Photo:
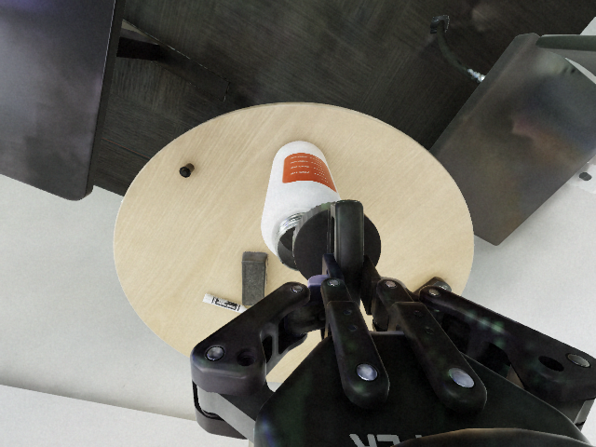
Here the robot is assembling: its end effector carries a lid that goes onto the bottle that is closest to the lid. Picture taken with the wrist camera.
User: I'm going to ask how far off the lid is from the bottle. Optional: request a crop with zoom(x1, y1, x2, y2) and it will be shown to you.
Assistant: zoom(280, 160, 470, 350)
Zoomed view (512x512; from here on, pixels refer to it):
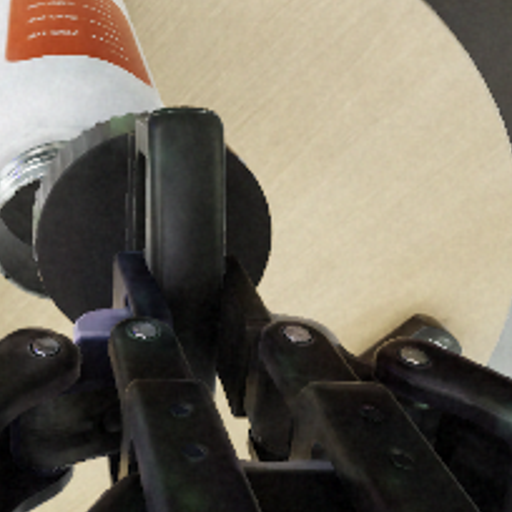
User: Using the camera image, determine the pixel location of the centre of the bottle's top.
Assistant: (70, 240)
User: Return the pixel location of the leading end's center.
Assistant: (142, 218)
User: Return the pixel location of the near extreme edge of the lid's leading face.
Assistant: (126, 111)
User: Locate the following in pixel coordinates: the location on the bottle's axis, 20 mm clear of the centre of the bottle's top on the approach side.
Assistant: (73, 277)
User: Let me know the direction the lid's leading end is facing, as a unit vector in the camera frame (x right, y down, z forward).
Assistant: [-0.02, -0.29, 0.96]
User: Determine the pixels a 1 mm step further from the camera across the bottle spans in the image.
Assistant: 2.4
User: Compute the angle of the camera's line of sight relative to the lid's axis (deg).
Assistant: 23°
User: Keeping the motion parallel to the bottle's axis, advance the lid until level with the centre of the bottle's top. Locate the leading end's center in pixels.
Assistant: (136, 194)
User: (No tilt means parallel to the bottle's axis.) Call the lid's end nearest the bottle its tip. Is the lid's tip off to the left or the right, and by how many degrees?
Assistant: The left, 2°
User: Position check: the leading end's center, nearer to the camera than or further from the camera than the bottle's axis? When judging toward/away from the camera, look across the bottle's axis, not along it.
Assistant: Nearer
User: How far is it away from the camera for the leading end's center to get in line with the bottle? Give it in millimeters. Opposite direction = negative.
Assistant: 14
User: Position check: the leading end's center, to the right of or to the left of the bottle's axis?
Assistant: Right
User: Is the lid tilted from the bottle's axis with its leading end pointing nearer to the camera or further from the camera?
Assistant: Further
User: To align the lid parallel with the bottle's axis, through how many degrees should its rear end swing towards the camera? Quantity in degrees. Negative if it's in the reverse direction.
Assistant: -14
